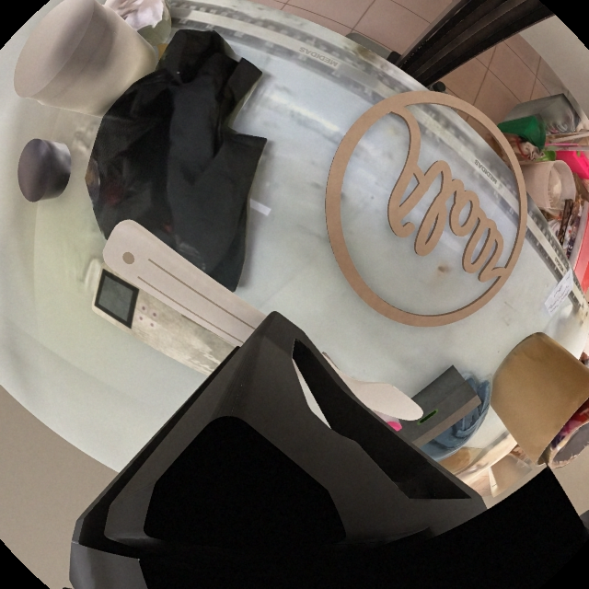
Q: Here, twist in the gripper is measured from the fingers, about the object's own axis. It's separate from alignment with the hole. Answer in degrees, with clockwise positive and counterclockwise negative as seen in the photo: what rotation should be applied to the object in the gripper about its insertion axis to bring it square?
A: -6°

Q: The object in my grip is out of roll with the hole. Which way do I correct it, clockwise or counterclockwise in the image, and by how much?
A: Counterclockwise, by 5°.

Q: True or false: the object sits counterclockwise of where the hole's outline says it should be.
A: False.

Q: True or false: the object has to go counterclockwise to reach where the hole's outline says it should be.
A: True.

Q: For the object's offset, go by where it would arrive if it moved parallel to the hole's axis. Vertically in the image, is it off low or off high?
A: Low

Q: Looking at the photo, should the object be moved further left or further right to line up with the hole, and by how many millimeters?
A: Further left, 2.8 mm

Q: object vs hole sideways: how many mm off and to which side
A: 2.8 mm, right
